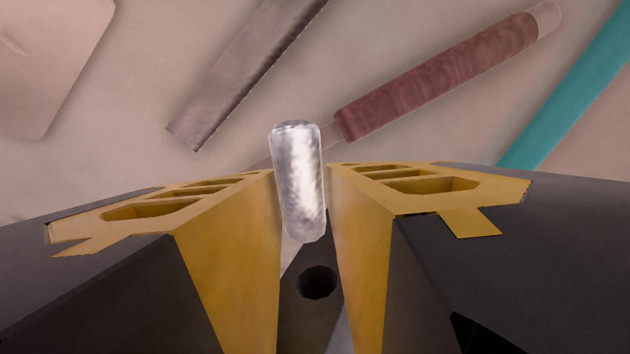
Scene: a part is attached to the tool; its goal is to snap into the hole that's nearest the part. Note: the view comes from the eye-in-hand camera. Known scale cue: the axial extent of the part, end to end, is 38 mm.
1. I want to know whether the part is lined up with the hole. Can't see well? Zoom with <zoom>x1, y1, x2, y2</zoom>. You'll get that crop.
<zoom>140, 84, 410, 354</zoom>
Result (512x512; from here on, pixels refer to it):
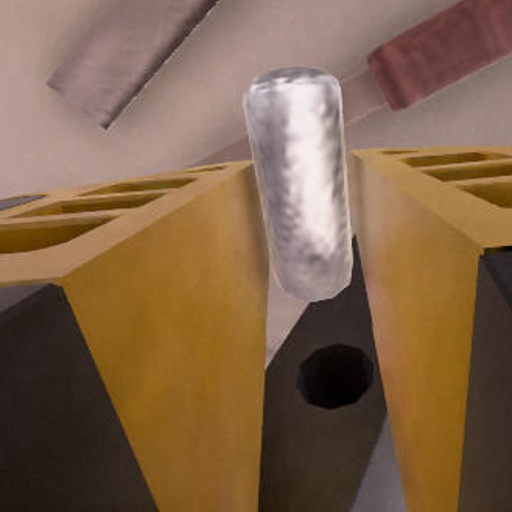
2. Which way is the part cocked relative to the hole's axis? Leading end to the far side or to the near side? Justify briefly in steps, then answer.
Leading end at (315, 280)
30 mm back along its center line: (296, 126)
If it were straight, that would be at (280, 123)
The difference has a component of 5.4 px to the near side
At about 2.36 px/mm, that's 5.4 / 2.36 = 2.3 mm
Its back end leans asin(2.3 / 30) = 4° that way, so its leading end points to the far side
So: far side
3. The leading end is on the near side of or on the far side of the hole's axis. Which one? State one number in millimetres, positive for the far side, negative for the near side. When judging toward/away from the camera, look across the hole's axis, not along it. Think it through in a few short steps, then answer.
Leading end at (315, 280), hole at (334, 374)
Gap along the axis ≈ 18.0 mm
Pushed straight in, it lands at (331, 353)
Its miss has a component of 21.4 px to the far side
Scale that way ≈ 4.15 px/mm
Offset = 21.4 / 4.15 = 5.2 mm
So: 5.2
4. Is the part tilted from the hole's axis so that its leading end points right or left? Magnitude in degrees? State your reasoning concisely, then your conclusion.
Leading end at (315, 280)
30 mm back along its center line: (296, 126)
If it were straight, that would be at (280, 123)
The difference has a component of 14.7 px right
At about 6.78 px/mm, that's 14.7 / 6.78 = 2.2 mm
Its back end leans asin(2.2 / 30) = 4° that way, so its leading end points left
So: 4° left
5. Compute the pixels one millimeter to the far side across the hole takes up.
4.4
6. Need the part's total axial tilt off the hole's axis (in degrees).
6
